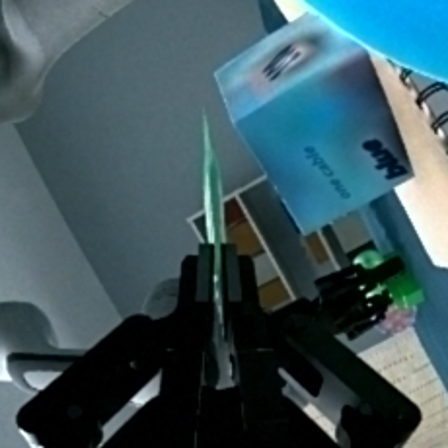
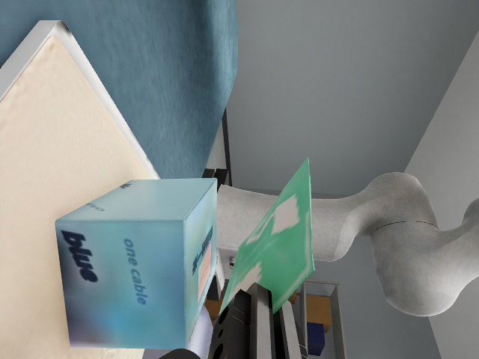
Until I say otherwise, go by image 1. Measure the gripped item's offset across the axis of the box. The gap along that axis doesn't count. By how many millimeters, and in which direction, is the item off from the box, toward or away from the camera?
5.2 mm toward the camera

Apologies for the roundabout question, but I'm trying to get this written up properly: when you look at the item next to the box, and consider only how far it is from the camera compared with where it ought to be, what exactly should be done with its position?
Move it farther from the camera

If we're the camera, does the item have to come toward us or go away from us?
away from us

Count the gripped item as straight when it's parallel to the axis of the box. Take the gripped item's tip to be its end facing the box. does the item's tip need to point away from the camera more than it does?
no

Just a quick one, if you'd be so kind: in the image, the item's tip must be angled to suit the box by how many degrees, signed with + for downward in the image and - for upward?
-25.0°

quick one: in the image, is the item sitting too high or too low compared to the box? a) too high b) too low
b
